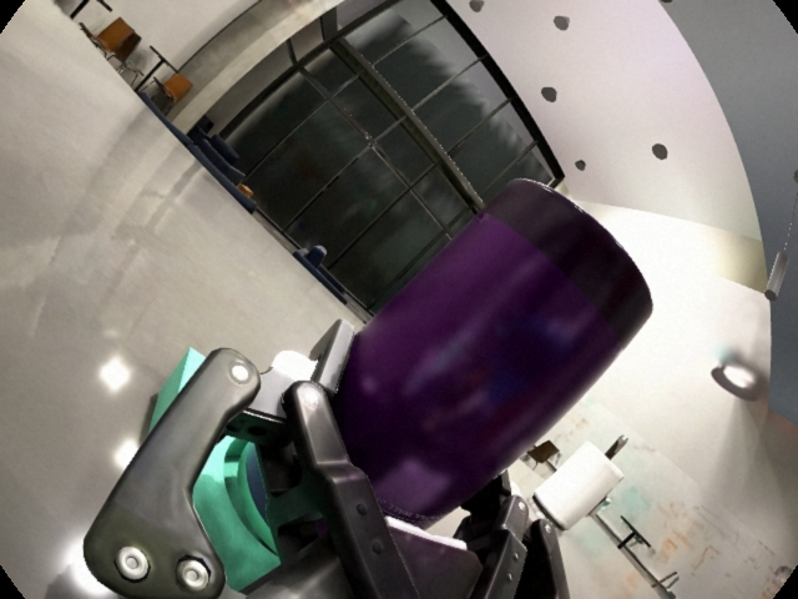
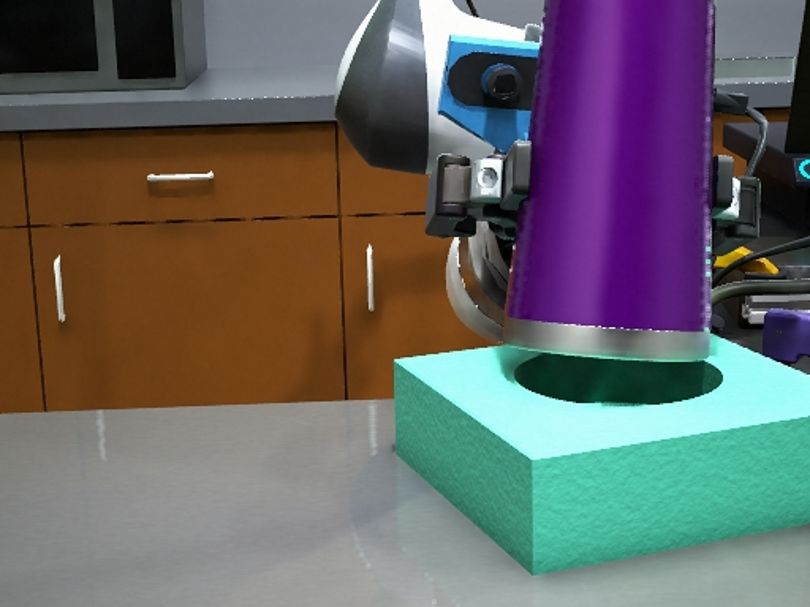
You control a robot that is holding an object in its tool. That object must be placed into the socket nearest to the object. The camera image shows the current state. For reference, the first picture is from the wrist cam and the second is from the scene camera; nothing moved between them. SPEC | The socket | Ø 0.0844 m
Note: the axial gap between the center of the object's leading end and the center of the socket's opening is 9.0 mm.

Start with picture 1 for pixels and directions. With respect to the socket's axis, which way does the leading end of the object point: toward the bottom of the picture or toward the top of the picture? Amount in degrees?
Up, 1 degree
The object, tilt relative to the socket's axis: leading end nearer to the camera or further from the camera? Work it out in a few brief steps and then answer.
If it were straight, the object would be seen about 55° from end-on
It's seen about 42° from end-on
Its back end leans 55 - 42 = 13° nearer to the camera, so its leading end points further from the camera
Answer: Further
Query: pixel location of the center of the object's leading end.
(315, 496)
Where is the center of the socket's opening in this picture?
(297, 496)
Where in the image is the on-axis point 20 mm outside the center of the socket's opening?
(322, 476)
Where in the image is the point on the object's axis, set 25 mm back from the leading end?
(345, 473)
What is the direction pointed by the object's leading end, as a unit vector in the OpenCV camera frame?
[-0.66, 0.72, 0.23]
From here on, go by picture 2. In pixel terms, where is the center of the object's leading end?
(604, 351)
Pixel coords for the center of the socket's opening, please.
(617, 374)
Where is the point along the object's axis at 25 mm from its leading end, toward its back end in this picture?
(608, 290)
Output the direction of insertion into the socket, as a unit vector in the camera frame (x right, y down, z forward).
[0.03, 0.97, 0.24]
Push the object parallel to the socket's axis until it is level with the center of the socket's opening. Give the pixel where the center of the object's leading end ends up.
(604, 372)
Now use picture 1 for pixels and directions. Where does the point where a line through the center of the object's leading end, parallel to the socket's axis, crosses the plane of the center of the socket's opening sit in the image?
(304, 504)
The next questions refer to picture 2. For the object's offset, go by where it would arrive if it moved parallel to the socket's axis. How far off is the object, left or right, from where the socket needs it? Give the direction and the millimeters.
5.3 mm left
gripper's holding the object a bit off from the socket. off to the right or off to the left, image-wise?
to the left
